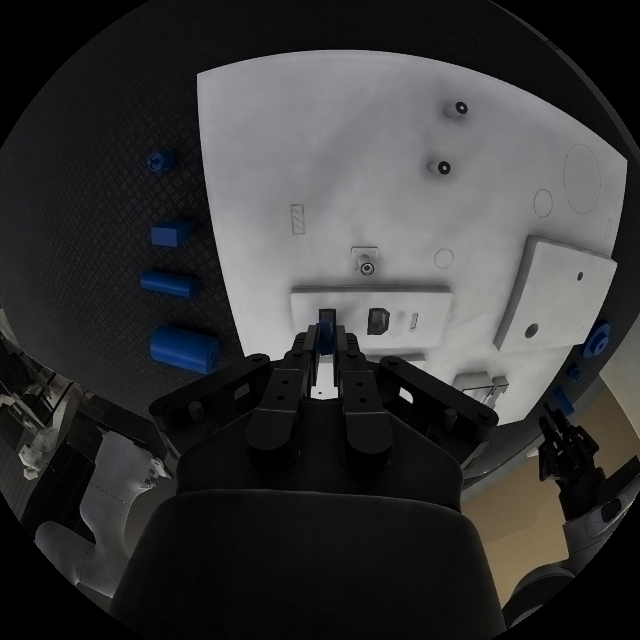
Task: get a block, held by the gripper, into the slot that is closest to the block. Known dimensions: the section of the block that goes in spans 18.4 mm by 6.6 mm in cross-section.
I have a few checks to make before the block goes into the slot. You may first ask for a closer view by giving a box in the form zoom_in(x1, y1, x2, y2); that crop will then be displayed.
zoom_in(280, 300, 380, 400)
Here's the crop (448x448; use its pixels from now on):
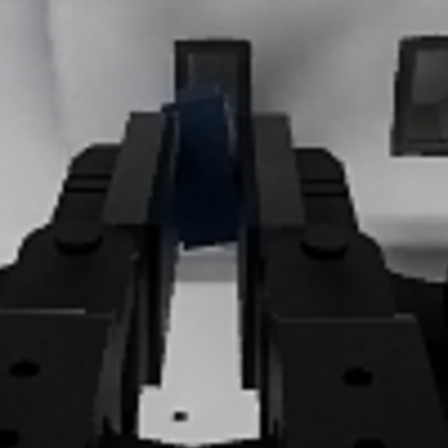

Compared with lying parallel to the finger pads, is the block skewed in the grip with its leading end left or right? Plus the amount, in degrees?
0 deg

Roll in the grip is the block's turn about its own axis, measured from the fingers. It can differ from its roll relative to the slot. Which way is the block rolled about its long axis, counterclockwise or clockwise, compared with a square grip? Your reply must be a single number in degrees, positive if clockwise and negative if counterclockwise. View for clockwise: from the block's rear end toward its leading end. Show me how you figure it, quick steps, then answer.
Across its leading end, its midline runs from (189, 144) to (230, 136)
Square in the fingers, that would run from (188, 140) to (230, 140)
So it's rolled about 13° counterclockwise
Answer: -13

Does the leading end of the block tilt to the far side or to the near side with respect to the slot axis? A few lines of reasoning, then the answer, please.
If it were straight, the block would be seen about 37° from end-on
It's seen about 22° from end-on
Its rear end leans 37 - 22 = 15° to the near side, so its leading end points to the far side
Answer: far side

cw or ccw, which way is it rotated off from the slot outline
ccw

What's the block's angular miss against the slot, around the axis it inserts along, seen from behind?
11 degrees counterclockwise

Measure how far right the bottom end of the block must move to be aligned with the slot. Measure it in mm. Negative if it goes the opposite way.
0.4

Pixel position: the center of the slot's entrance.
(213, 103)

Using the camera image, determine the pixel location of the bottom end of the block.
(209, 140)

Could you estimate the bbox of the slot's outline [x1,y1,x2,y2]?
[189, 52, 237, 150]

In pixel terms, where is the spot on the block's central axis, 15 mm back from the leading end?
(208, 180)

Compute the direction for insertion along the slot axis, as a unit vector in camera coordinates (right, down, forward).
[0.05, -0.57, 0.82]

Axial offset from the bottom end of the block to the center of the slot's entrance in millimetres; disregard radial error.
9.9 mm

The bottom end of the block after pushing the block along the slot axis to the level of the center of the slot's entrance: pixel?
(211, 103)
